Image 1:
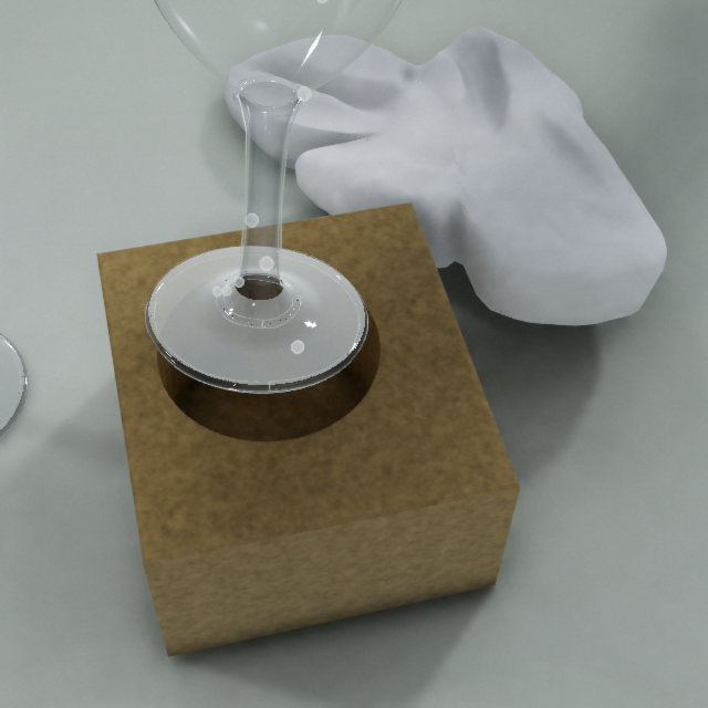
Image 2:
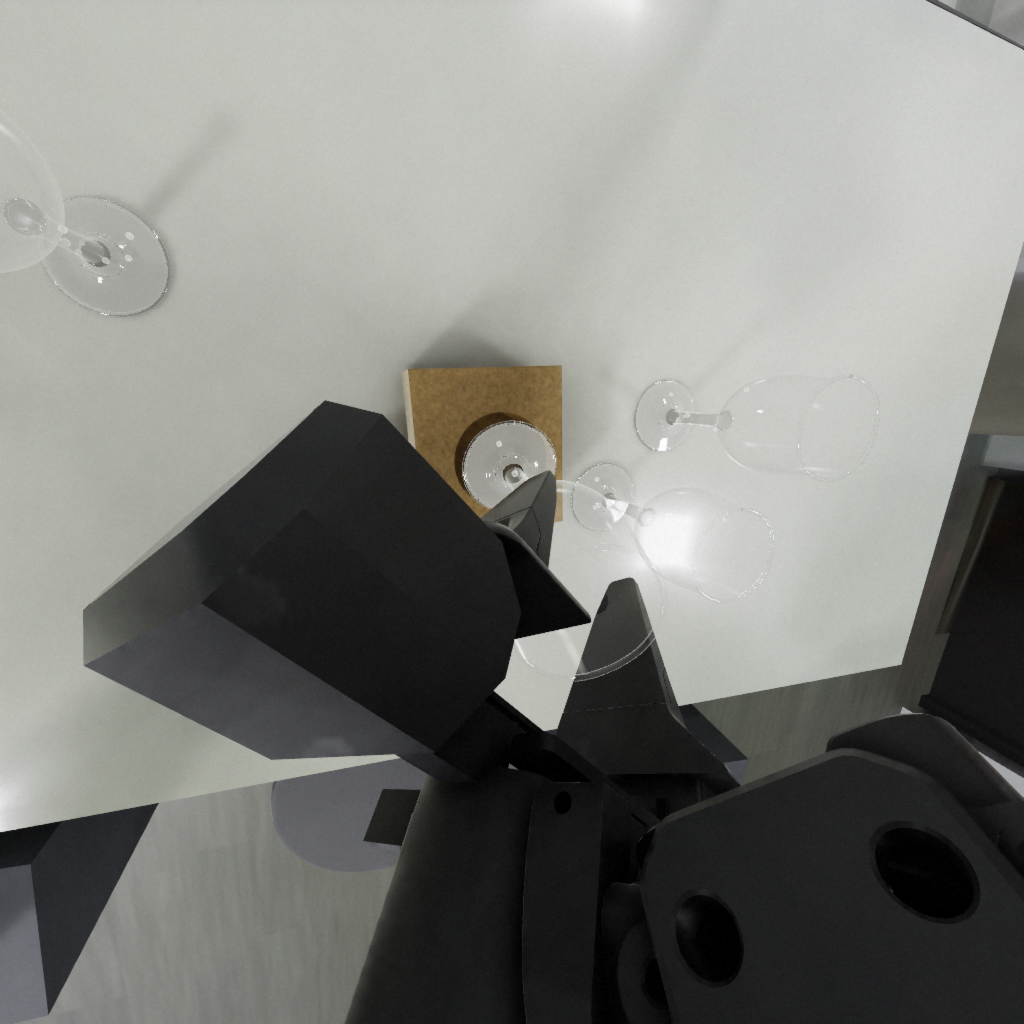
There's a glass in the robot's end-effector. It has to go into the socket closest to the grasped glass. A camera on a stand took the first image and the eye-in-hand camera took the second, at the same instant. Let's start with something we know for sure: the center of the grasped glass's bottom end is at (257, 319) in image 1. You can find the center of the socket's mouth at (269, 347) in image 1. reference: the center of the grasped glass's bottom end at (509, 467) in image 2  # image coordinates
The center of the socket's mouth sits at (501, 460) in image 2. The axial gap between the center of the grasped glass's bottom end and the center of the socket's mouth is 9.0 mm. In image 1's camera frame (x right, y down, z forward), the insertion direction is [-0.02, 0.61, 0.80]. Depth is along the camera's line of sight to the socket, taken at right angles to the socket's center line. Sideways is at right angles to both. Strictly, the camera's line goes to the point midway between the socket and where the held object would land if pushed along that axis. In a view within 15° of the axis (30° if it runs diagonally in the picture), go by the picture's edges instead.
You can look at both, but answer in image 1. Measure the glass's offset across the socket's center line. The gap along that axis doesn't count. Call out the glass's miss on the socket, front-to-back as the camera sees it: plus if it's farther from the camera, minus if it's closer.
+2.4 mm
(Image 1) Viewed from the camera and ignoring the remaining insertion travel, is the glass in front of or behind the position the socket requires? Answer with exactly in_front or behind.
behind
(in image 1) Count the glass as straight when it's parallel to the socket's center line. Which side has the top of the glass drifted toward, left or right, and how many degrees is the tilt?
Right, 6°
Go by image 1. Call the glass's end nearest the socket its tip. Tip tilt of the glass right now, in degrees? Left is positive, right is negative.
+6°
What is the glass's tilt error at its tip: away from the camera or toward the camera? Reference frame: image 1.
The tip is off by 11° toward the camera.
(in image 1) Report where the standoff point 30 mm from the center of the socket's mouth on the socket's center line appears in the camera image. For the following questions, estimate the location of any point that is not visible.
(264, 270)
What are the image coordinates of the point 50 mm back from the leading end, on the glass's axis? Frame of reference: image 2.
(527, 501)
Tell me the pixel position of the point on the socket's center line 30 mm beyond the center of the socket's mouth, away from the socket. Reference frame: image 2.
(517, 468)
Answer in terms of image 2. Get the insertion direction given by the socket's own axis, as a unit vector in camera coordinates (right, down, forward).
[-0.29, -0.25, 0.92]
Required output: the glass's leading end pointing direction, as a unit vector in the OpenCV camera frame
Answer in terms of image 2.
[-0.17, -0.42, 0.89]
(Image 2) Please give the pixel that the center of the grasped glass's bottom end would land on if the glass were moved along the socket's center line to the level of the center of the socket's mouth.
(505, 465)
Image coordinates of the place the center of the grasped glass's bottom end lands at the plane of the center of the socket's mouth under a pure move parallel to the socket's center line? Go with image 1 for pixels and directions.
(259, 341)
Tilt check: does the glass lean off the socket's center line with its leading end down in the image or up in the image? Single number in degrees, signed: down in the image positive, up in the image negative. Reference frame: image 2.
-12
